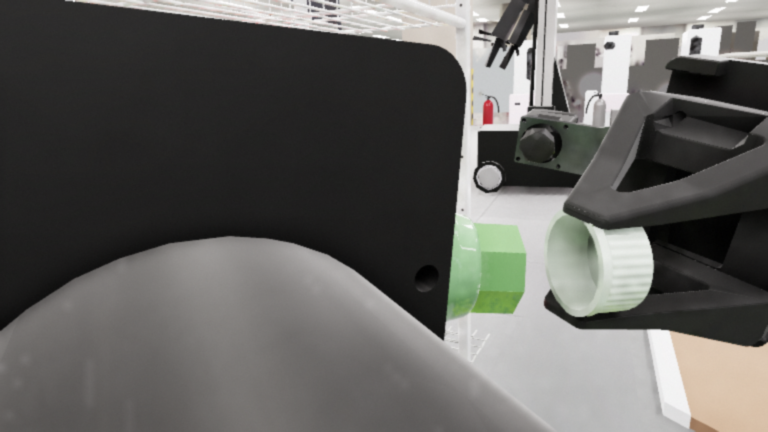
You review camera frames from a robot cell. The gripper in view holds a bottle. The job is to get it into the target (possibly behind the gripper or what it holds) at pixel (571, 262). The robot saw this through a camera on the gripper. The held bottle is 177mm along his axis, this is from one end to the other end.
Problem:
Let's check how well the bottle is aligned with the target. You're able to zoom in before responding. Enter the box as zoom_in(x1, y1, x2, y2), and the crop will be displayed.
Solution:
zoom_in(440, 160, 680, 400)
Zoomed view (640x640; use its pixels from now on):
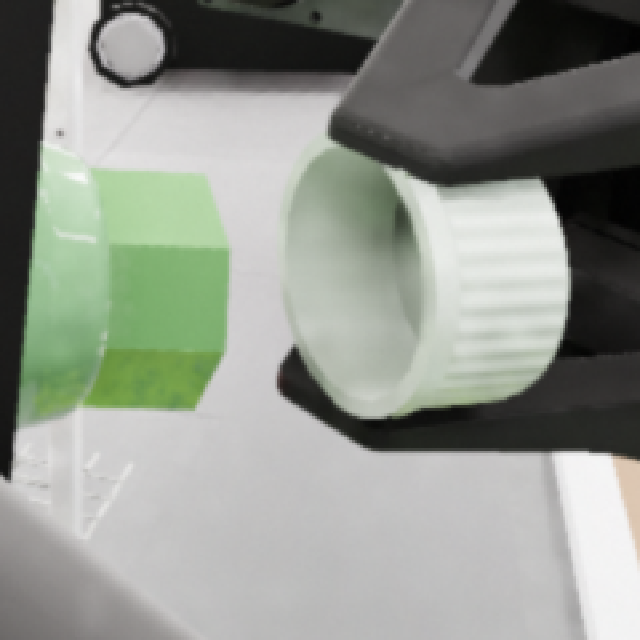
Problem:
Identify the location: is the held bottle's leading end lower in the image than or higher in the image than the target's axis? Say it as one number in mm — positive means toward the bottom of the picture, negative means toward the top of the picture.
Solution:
0
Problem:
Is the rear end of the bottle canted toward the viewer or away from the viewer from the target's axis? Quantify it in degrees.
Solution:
2 deg away
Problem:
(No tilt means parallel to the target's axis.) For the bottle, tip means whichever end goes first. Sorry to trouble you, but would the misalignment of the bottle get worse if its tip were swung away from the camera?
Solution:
No
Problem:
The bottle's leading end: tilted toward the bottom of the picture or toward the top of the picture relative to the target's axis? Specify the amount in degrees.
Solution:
7 deg down
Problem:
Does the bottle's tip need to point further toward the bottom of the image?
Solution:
No
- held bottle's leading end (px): (182, 286)
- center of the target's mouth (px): (349, 272)
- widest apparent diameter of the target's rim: 256 px
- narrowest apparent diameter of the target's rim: 135 px
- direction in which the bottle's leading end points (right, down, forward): [0.99, 0.05, 0.12]
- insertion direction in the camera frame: [0.98, -0.07, 0.16]
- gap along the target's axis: 20 mm
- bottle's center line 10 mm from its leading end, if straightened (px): (94, 294)
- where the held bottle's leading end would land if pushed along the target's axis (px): (347, 271)
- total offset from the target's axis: 0 mm
